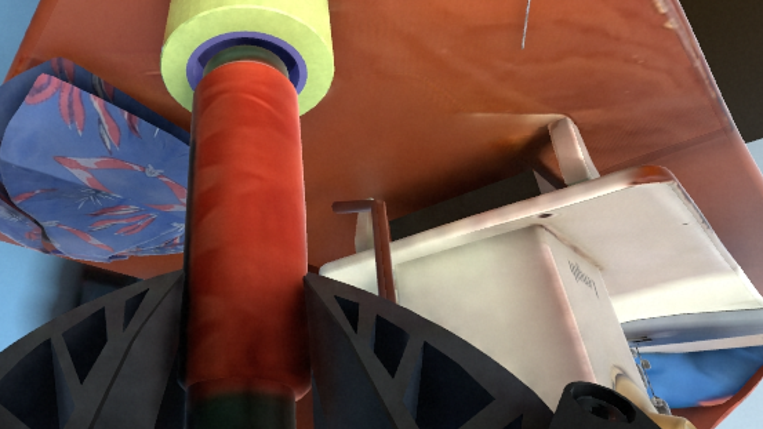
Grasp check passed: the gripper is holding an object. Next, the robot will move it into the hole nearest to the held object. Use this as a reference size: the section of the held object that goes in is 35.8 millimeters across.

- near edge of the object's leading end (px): (246, 44)
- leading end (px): (245, 80)
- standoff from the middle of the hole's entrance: 4.0 mm
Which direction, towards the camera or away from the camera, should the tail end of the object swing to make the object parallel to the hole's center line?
away
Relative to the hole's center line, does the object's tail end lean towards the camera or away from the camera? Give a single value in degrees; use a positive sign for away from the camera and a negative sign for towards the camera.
-7
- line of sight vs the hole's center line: 47°
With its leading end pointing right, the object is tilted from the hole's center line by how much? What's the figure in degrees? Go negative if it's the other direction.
-1
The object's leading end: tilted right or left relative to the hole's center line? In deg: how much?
left, 1°
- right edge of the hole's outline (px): (299, 79)
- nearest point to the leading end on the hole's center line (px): (246, 84)
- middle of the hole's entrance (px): (246, 76)
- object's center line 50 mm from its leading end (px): (243, 191)
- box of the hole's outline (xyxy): [193, 37, 299, 109]
